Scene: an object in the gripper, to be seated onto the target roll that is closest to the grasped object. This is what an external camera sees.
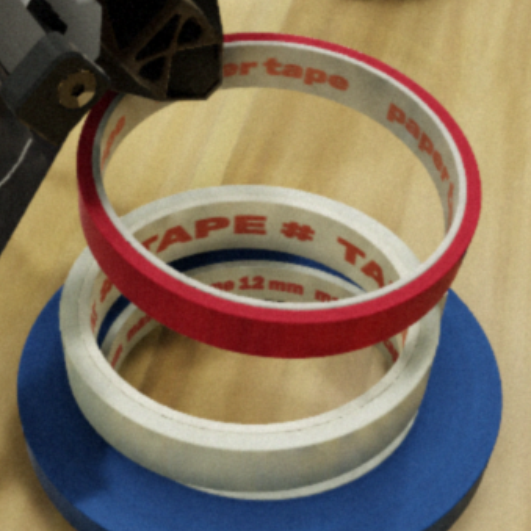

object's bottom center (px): [273, 203]
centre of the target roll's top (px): [254, 300]
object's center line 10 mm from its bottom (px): [280, 168]
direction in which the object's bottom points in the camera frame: [-0.07, 0.48, 0.87]
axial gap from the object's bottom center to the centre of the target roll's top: 23 mm
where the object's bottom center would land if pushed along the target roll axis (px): [268, 284]
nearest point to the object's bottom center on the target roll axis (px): [259, 220]

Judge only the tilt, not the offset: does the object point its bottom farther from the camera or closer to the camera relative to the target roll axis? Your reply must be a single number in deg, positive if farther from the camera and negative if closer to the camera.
7

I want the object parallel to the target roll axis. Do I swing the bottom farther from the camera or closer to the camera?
closer

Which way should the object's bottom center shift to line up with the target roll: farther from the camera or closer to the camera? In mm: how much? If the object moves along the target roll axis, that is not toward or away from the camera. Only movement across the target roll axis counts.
6 mm closer

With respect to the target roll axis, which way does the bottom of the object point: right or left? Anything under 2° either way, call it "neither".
left

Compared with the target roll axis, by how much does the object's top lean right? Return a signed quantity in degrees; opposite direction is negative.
5
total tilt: 8°
